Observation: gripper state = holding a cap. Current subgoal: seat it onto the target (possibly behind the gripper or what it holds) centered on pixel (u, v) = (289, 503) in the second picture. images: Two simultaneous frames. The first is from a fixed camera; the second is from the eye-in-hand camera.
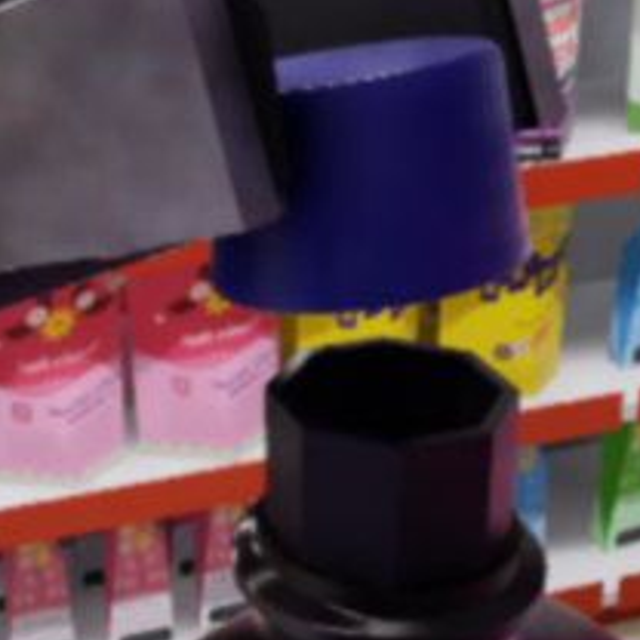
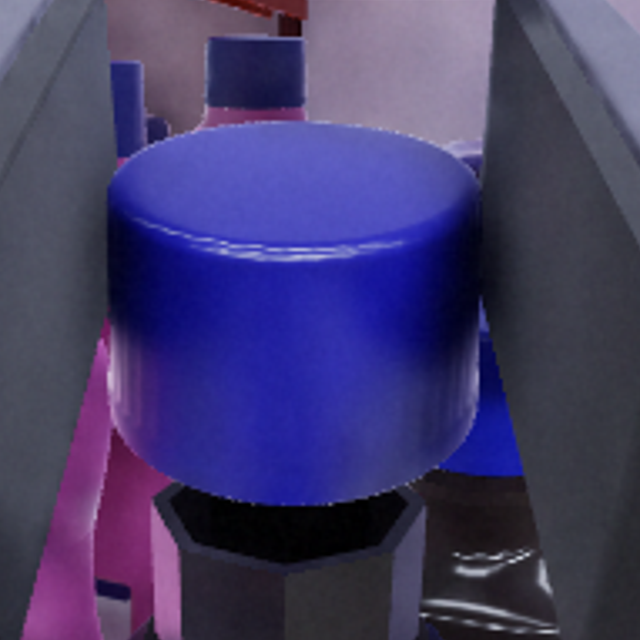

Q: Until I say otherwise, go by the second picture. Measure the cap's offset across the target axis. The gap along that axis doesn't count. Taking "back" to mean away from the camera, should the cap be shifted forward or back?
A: back
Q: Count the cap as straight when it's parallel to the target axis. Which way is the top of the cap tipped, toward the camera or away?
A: toward
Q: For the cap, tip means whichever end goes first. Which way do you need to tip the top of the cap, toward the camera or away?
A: away
